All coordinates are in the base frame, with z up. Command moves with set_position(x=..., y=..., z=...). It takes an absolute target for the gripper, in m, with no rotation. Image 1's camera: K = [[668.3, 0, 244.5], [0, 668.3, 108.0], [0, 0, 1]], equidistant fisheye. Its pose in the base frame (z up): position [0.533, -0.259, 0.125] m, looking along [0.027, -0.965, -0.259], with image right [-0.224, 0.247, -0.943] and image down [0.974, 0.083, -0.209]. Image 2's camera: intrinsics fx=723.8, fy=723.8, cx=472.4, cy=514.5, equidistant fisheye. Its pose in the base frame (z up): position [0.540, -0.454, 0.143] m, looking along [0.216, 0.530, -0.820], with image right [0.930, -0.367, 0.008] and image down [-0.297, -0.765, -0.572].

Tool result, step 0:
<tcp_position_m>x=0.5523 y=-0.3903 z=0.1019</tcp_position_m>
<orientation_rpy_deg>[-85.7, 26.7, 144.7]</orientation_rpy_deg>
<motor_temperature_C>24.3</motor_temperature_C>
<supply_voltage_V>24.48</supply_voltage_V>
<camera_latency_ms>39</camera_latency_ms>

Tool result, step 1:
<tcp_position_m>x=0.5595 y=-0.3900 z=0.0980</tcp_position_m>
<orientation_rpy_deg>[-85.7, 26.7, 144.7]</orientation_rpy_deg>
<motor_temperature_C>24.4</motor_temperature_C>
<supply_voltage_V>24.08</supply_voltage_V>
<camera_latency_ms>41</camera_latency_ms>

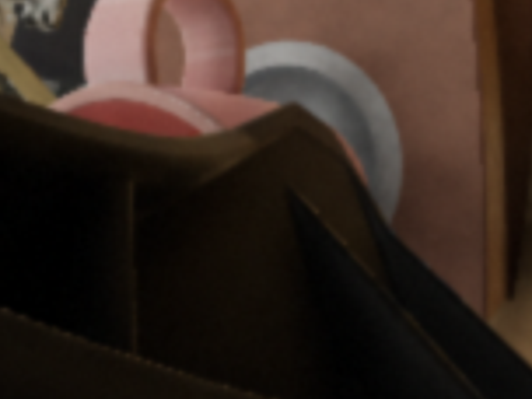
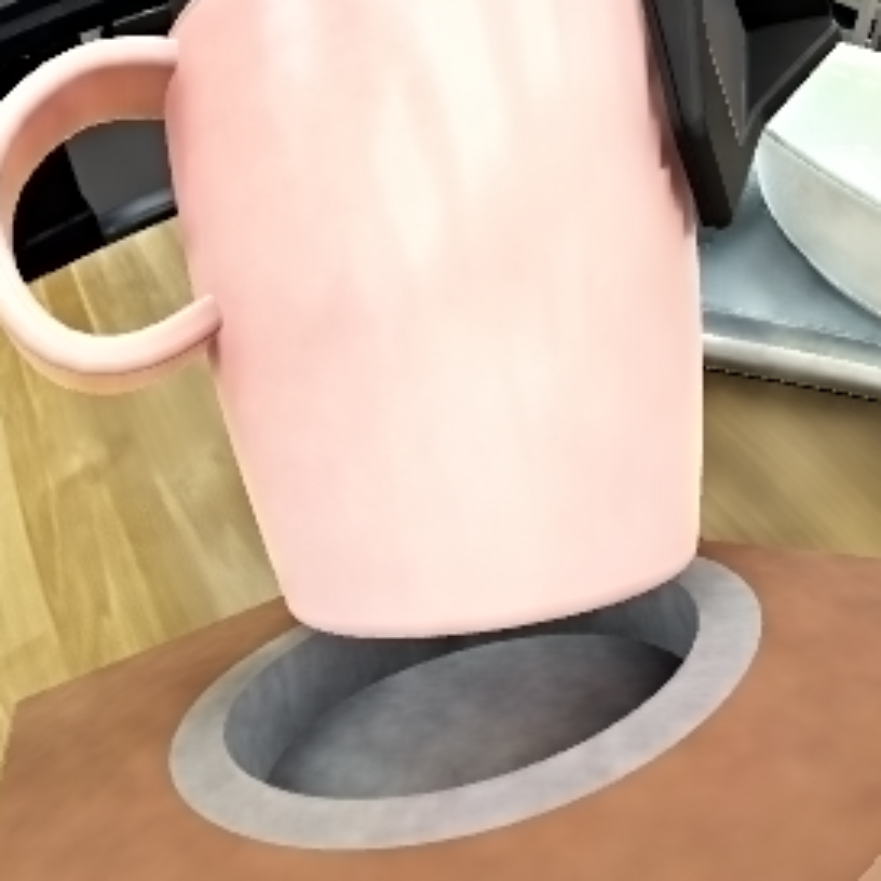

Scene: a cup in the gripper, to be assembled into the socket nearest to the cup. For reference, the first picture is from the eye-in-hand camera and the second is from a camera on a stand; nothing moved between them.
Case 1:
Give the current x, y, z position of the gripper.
x=0.5595 y=-0.3900 z=0.0980

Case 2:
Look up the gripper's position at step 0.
x=0.5523 y=-0.3903 z=0.1019

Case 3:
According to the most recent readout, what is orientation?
[-85.7, 26.7, 144.7]
